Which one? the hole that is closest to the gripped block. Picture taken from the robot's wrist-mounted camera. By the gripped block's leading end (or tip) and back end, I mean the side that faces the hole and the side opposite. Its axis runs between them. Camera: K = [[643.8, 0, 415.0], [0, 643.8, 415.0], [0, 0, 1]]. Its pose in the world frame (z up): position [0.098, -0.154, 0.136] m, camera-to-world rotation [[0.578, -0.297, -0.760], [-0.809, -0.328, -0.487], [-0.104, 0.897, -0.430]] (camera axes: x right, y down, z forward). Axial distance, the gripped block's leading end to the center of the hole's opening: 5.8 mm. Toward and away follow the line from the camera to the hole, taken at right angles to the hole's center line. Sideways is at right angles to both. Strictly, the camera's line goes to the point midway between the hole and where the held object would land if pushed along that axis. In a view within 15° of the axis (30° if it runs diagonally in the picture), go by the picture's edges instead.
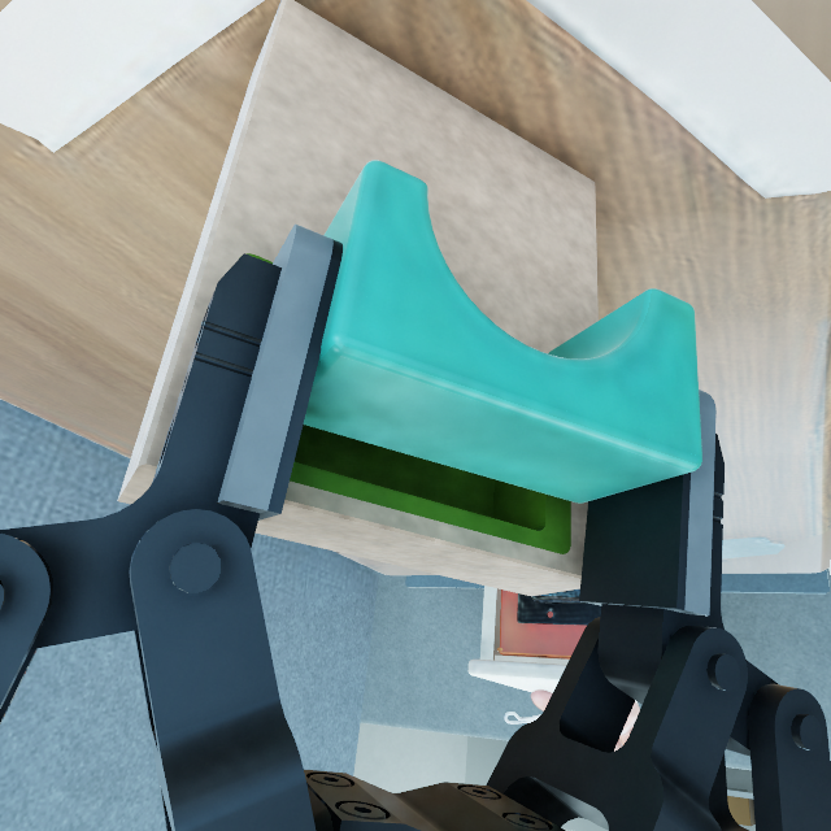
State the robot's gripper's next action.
Swing the gripped block's back end 4.6° away from the camera, pivoting on its leading end. Move the gripped block 5 mm towards the camera. Then guide it straight in.

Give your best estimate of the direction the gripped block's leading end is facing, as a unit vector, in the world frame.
[-0.99, -0.16, -0.05]

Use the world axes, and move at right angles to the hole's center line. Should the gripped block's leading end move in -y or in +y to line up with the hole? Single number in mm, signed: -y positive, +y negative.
-3

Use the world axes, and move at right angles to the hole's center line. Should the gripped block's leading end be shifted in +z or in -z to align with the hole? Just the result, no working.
+z

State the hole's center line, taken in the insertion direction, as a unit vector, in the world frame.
[-1.00, -0.09, 0.00]

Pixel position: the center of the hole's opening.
(416, 412)

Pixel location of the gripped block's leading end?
(449, 389)

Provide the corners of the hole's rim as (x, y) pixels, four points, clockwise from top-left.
(273, 278), (547, 390), (545, 533), (232, 444)

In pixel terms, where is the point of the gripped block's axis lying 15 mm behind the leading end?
(494, 357)

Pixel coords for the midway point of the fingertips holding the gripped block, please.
(496, 347)

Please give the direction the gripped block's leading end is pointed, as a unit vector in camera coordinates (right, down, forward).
[-0.44, 0.30, 0.85]

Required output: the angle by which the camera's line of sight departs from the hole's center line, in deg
36.9

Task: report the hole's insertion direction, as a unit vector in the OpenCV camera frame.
[-0.50, 0.33, 0.80]

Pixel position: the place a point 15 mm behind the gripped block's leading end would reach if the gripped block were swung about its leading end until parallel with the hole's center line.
(500, 355)

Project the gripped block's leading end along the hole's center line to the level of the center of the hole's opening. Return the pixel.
(432, 400)

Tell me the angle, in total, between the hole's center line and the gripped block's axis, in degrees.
4.7
